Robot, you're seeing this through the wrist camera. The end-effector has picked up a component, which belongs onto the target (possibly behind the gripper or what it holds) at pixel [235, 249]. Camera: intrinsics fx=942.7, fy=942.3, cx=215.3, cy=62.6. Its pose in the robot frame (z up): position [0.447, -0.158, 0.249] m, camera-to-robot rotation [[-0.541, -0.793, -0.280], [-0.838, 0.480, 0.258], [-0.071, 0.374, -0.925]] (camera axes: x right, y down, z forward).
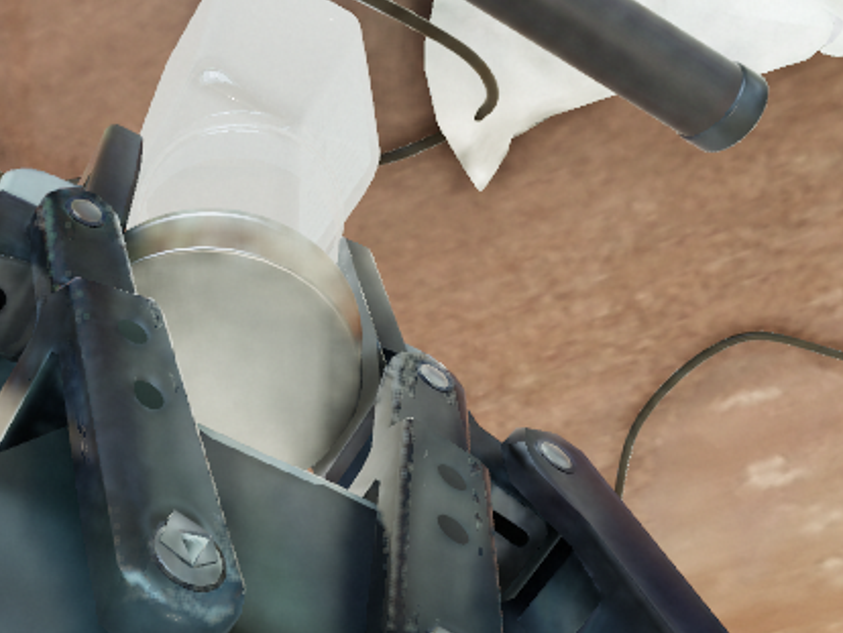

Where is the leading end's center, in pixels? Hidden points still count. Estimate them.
(213, 334)

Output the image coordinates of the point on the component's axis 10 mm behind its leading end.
(210, 377)

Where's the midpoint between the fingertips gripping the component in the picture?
(218, 224)

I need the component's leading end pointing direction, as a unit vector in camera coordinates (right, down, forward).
[0.05, -0.35, 0.94]

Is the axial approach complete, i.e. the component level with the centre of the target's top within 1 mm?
No

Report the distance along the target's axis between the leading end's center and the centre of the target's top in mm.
23.7 mm

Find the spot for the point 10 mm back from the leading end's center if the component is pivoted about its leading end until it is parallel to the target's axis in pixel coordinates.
(208, 378)

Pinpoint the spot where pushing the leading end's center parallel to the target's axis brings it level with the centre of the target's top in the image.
(223, 249)

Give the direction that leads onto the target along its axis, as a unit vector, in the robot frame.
[0.00, 0.00, -1.00]

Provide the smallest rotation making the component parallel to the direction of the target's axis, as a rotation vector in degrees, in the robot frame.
[-2, -1, 0]

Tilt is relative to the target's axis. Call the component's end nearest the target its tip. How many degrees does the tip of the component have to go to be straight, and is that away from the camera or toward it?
2°, toward the camera

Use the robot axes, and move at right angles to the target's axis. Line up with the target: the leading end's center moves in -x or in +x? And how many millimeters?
1.2 mm -x

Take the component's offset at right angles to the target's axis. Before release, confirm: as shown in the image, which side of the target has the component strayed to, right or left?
Left

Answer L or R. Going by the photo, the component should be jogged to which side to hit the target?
R

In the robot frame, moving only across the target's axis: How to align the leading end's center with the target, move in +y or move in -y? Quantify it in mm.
1.8 mm -y
